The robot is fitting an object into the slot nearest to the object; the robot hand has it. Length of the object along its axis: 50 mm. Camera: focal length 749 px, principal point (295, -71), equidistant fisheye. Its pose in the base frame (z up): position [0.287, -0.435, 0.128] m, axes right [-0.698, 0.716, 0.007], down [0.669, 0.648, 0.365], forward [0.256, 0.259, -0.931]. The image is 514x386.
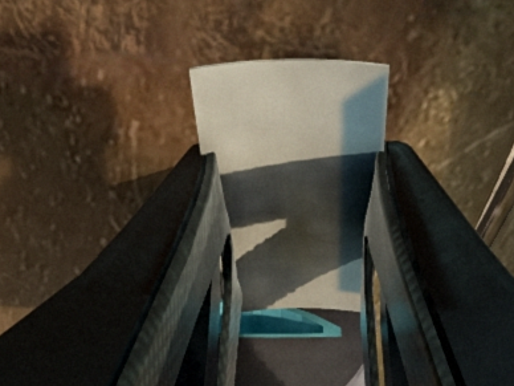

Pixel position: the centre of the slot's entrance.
(237, 317)
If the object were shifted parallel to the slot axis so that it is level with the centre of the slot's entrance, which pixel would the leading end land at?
(299, 328)
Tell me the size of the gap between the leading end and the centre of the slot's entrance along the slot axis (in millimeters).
4.6
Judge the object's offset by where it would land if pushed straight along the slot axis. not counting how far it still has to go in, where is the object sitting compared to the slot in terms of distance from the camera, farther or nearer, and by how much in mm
nearer, 3.4 mm
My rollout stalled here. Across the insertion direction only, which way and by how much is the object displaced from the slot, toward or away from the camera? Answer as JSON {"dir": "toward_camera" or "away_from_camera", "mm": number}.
{"dir": "toward_camera", "mm": 3.4}
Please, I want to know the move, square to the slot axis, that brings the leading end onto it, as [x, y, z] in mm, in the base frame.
[7.2, -7.0, -2.5]
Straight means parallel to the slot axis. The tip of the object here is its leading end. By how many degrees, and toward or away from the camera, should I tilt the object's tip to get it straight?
6 degrees, toward the camera.
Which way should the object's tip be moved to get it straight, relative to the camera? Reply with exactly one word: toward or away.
toward
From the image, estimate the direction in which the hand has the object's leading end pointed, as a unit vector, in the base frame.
[0.69, 0.71, -0.11]
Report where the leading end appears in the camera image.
(298, 310)
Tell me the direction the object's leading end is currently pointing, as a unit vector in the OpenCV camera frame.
[0.02, 0.89, 0.46]
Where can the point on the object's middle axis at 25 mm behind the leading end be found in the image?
(294, 209)
